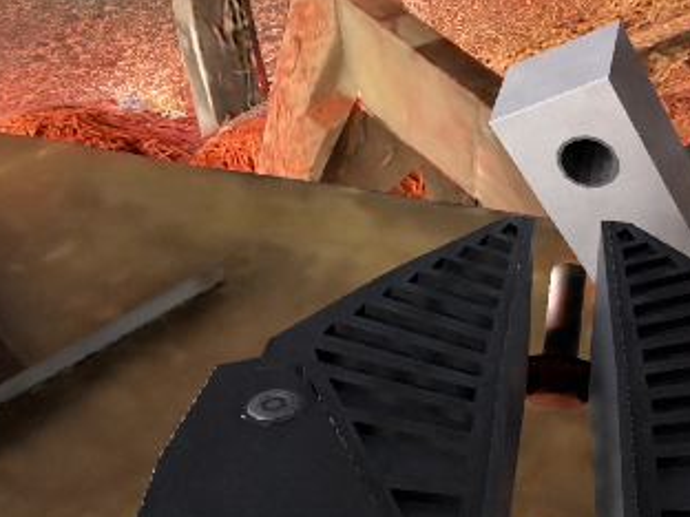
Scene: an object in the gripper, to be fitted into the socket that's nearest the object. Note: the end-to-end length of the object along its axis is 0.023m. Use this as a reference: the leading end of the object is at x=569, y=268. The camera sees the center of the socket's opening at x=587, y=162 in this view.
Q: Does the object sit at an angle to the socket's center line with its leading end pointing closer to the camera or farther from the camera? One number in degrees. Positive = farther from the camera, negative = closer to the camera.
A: -19

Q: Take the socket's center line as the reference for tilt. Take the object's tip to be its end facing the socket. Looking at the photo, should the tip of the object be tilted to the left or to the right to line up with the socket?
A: To the right.

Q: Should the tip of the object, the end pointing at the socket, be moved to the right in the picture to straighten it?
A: Yes

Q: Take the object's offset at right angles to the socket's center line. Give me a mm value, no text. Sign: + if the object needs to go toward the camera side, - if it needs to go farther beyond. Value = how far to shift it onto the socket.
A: 8.1

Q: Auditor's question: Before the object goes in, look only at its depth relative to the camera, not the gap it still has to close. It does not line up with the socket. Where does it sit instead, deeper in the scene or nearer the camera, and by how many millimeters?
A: Deeper in the scene, 8.1 mm
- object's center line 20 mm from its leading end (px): x=560, y=386
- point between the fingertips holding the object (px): x=562, y=307
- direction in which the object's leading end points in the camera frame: [0.11, -0.89, 0.43]
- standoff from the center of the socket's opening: 1.80 cm
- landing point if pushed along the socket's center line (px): x=583, y=199
